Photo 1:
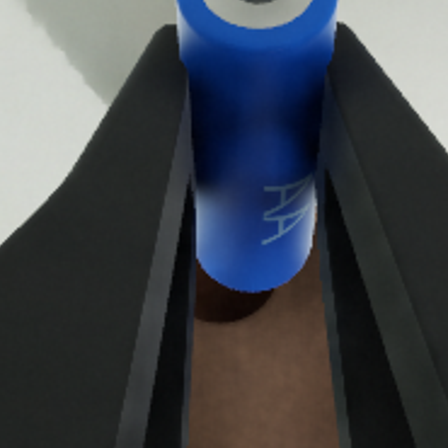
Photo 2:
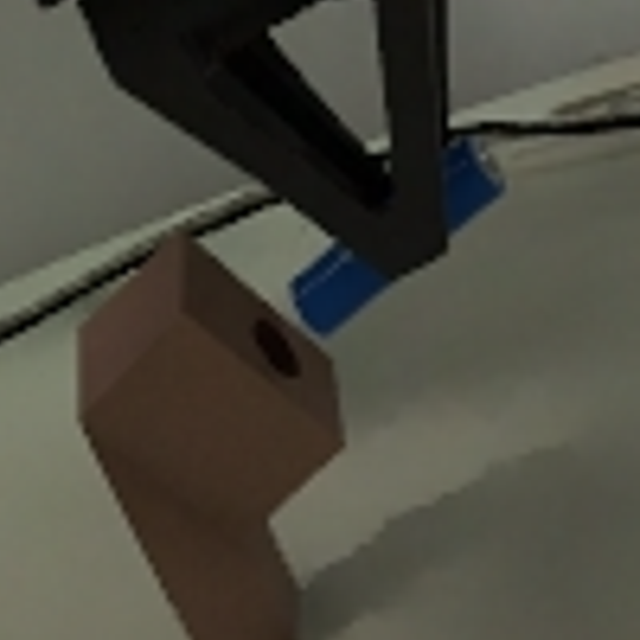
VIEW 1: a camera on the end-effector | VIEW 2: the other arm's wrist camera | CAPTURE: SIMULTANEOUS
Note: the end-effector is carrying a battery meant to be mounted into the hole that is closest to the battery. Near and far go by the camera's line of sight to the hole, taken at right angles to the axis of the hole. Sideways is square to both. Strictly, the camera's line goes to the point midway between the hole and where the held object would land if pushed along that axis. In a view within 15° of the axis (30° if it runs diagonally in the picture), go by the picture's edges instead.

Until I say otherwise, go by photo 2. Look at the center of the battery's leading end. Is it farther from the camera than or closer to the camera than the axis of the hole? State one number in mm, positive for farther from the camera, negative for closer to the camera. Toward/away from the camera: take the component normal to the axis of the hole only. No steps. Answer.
-4.3

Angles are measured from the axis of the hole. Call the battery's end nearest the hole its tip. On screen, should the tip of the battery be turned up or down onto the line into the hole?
down

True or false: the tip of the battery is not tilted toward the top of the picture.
False
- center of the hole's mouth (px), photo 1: [221, 267]
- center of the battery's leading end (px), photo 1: [252, 240]
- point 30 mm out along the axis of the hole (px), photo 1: [216, 155]
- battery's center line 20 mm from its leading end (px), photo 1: [254, 155]
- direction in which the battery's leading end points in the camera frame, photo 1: [-0.06, 0.59, 0.80]
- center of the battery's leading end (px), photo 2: [308, 310]
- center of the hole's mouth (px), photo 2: [276, 347]
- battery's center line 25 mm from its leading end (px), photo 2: [397, 236]
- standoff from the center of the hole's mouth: 12.5 mm
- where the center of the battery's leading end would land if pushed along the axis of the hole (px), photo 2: [267, 349]
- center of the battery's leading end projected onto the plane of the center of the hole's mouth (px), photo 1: [251, 281]

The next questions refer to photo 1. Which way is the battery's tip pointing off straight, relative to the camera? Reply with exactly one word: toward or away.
toward

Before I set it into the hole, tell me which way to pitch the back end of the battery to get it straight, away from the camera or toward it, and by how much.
Toward the camera by 2°

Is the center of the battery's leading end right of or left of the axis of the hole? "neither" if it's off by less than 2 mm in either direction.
right

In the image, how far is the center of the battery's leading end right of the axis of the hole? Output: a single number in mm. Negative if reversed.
4.0
